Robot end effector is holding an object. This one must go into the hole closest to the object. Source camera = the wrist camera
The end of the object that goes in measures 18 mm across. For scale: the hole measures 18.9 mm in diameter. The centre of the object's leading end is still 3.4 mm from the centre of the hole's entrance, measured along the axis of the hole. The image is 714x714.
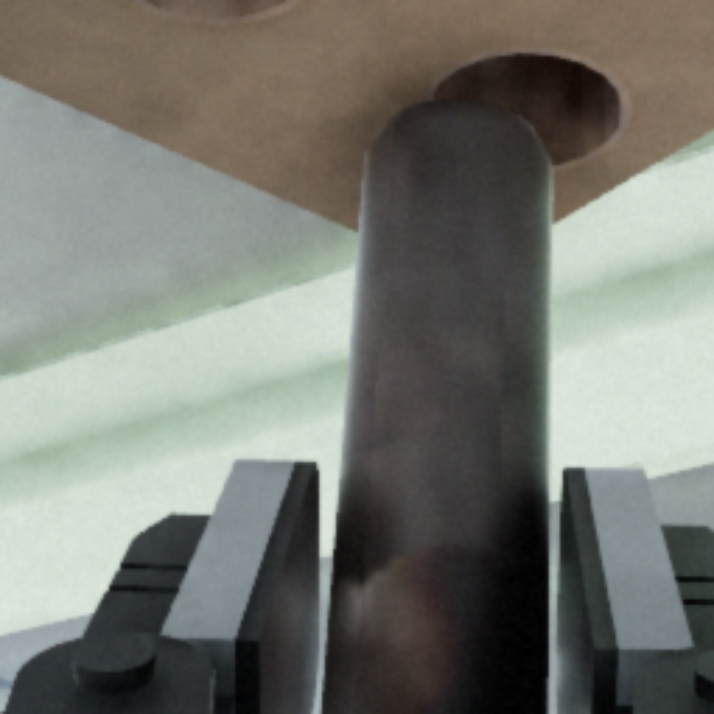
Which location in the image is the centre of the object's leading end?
(459, 139)

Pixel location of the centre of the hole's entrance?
(524, 113)

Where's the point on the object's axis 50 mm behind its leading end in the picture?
(436, 661)

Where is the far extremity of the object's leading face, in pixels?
(460, 181)

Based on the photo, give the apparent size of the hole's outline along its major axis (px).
195 px

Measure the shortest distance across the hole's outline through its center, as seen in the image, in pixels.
113 px

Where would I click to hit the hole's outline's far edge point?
(523, 168)

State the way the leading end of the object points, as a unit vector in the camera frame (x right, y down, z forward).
[0.03, -0.88, 0.47]

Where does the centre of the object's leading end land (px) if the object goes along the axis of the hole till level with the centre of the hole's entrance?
(459, 110)

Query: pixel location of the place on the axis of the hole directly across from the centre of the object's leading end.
(525, 142)

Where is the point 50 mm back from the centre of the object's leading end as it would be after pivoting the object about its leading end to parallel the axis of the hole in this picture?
(455, 647)

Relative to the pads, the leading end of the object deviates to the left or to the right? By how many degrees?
Right, 0.6 degrees

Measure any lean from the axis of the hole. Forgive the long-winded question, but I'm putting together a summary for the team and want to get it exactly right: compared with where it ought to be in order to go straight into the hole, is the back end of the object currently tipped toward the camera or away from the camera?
Away

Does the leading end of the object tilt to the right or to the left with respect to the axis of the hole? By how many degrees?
Right, 2.0 degrees

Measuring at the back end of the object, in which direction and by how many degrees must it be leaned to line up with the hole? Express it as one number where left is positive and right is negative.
-2.0°
